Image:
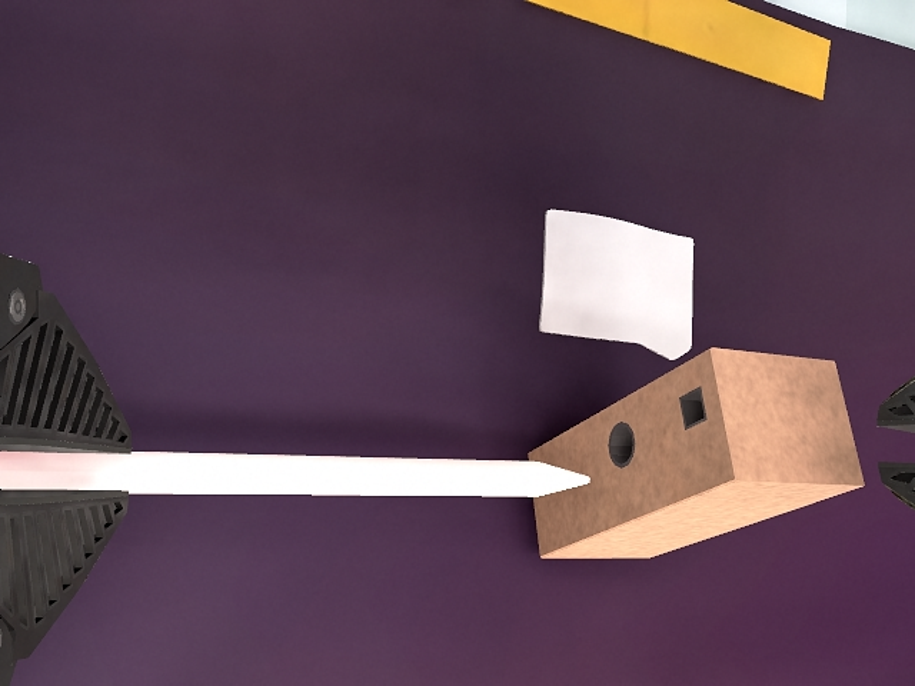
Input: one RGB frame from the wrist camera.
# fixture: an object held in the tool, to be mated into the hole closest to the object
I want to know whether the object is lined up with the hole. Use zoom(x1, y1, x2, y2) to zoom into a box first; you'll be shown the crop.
zoom(490, 410, 660, 580)
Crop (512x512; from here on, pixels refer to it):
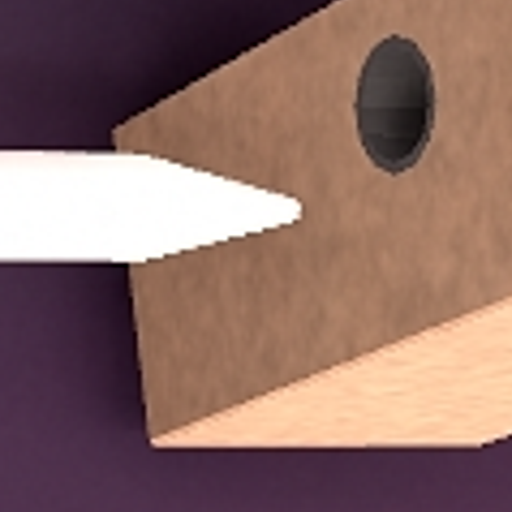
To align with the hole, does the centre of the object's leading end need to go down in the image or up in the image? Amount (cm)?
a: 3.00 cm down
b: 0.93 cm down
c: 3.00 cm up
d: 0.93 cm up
d
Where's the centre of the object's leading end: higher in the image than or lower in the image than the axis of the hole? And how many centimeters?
Lower, 0.93 cm
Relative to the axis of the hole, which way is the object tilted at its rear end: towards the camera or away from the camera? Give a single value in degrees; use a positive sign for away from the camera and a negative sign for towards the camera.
0.6
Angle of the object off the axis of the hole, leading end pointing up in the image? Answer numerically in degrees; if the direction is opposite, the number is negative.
1.0
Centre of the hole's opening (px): [394, 104]
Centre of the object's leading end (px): [297, 209]
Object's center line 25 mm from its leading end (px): [36, 205]
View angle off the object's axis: 57.2°
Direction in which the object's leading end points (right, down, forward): [0.90, 0.07, 0.42]
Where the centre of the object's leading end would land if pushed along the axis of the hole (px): [395, 213]
